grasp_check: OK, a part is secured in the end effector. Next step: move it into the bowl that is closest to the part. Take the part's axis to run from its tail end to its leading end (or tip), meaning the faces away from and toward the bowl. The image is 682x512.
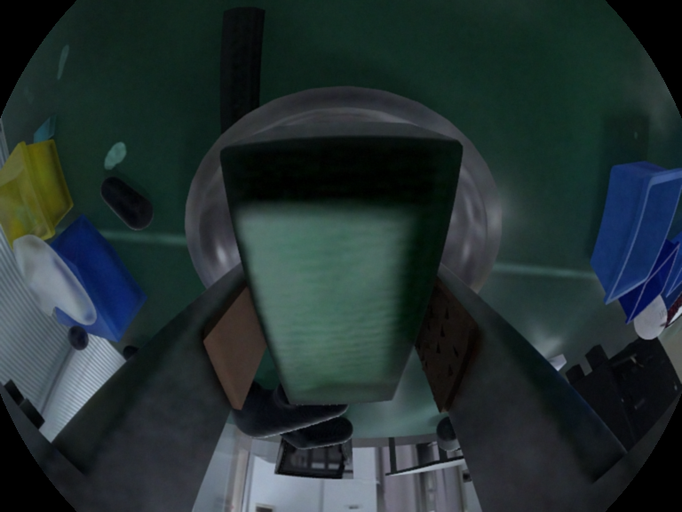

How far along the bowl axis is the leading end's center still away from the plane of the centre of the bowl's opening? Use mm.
28.2 mm
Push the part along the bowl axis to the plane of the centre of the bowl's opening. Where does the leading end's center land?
(342,220)
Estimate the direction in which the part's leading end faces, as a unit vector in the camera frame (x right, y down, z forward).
[0.01, -0.55, 0.83]
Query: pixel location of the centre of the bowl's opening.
(342,270)
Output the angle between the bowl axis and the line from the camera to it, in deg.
40.7°
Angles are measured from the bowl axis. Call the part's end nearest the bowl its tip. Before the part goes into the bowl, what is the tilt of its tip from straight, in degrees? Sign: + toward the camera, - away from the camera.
-3.7°
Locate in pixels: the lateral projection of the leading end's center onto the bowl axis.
(342,308)
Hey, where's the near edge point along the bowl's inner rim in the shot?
(345,107)
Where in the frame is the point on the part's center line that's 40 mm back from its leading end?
(340,334)
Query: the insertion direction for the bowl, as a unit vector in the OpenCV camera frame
[0.01, -0.61, 0.79]
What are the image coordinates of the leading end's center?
(341,254)
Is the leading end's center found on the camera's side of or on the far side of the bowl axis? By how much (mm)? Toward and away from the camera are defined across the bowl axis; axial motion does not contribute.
Camera's side, 32.7 mm
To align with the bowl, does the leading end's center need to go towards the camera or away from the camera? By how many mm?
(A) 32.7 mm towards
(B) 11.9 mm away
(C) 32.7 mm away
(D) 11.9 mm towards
C
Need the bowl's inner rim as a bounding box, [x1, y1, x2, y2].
[200, 108, 487, 350]
